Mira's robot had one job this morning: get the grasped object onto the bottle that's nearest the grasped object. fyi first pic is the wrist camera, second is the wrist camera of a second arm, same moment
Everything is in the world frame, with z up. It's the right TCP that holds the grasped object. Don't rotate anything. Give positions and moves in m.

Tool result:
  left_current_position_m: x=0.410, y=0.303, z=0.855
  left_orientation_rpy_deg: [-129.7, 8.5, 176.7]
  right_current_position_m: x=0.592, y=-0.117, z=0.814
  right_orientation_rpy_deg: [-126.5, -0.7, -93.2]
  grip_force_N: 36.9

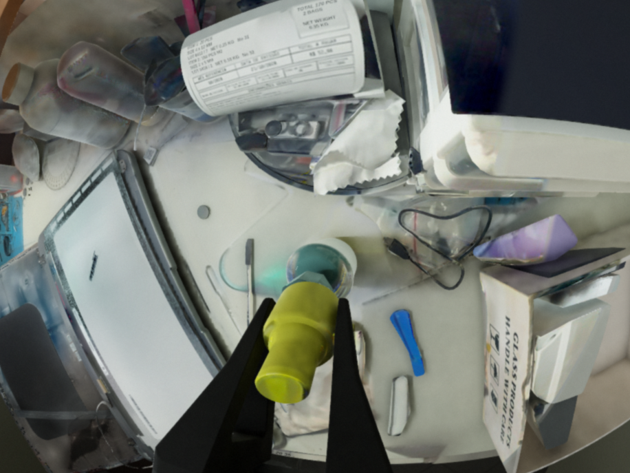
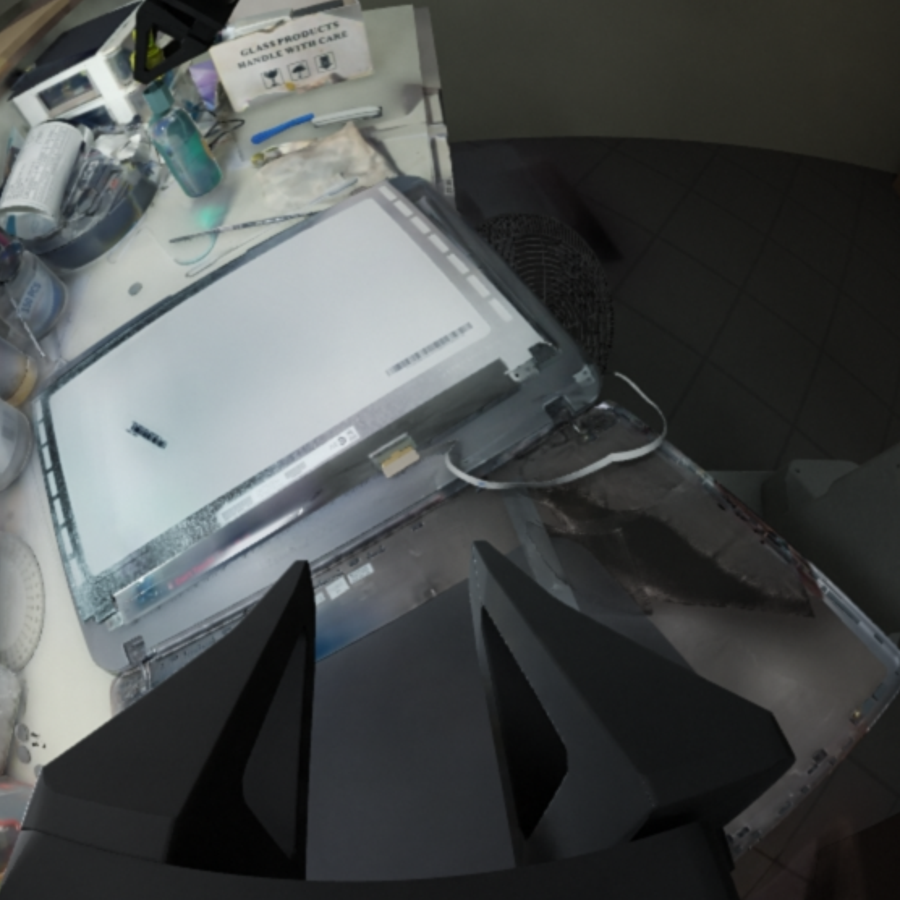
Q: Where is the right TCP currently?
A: x=0.592, y=-0.117, z=0.814

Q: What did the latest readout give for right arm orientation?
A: [-126.5, -0.7, -93.2]
